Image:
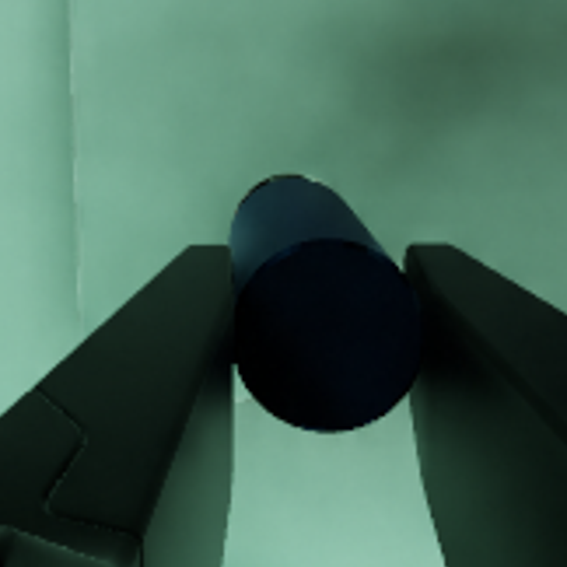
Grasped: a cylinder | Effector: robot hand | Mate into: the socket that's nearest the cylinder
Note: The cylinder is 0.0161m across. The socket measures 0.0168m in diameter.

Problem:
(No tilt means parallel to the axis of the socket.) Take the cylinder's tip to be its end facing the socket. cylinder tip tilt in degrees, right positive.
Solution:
-2.0

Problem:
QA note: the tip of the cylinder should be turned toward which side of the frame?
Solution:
Right

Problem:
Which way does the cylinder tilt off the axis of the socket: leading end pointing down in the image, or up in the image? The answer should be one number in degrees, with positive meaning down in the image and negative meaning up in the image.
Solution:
-5.9

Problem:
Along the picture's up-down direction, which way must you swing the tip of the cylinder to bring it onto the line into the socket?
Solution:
Downward
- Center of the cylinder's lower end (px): (294, 242)
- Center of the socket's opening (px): (291, 232)
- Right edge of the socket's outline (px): (350, 232)
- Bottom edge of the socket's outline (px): (291, 292)
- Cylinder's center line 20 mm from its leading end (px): (305, 272)
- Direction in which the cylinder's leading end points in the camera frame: [0.01, -0.02, 1.00]
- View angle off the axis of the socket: 2.9°

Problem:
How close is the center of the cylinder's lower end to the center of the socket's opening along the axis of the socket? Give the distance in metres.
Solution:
Unclear from nearly end-on: probably 0.019 to 0.037 m. A side view would help.
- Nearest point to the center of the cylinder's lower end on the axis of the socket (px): (295, 241)
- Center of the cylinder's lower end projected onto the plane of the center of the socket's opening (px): (290, 233)
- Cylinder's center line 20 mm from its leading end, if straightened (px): (298, 253)
